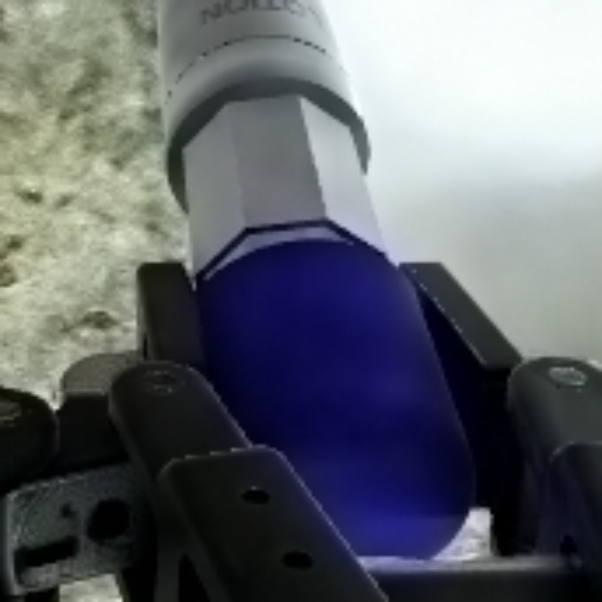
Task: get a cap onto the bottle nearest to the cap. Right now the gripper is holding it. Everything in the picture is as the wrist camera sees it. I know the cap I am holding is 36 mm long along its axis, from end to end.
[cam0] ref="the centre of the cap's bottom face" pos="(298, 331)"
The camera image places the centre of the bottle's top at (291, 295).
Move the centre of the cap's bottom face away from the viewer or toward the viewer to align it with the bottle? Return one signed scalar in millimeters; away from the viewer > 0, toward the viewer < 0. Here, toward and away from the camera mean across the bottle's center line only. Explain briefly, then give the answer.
Leading end at (298, 331), bottle at (291, 295)
Gap along the axis ≈ 3.0 mm
Pushed straight on, it lands at (296, 317)
Its miss has a component of 22.2 px away from the viewer
Scale that way ≈ 4.69 px/mm
Offset = 22.2 / 4.69 = 4.7 mm
Final answer: -4.7

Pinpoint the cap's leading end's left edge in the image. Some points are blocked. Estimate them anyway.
(181, 353)

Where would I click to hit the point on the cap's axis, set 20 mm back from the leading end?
(322, 433)

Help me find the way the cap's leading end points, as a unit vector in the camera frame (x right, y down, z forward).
[-0.01, -0.62, 0.78]

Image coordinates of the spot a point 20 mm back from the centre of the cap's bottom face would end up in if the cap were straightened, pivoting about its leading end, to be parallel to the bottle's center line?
(319, 435)
